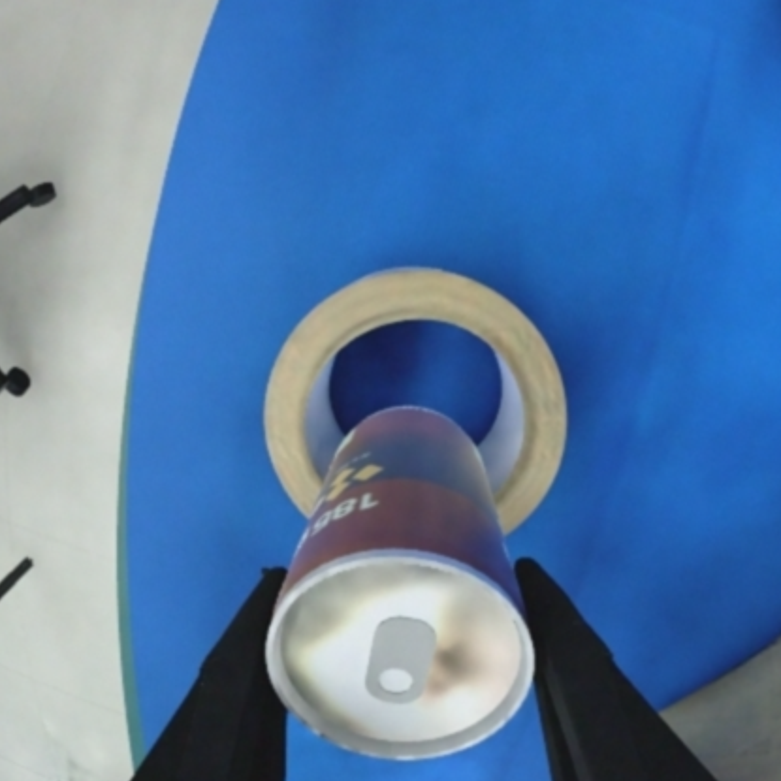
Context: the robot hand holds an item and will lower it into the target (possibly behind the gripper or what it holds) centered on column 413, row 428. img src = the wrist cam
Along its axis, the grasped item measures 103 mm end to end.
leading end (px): (408, 476)
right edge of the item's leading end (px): (480, 478)
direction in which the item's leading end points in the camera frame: [-0.09, -0.30, 0.95]
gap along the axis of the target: 4.3 mm
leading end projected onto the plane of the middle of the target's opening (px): (408, 471)
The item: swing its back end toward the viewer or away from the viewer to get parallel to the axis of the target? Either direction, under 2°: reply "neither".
neither
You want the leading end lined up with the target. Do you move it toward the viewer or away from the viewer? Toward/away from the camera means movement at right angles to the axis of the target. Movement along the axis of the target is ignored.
toward
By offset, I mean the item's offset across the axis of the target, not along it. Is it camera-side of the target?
No.
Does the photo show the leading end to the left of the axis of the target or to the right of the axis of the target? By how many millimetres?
left, 1.3 mm
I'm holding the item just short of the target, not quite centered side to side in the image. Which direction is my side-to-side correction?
Rightward.
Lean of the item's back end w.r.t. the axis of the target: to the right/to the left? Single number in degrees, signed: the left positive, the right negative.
0
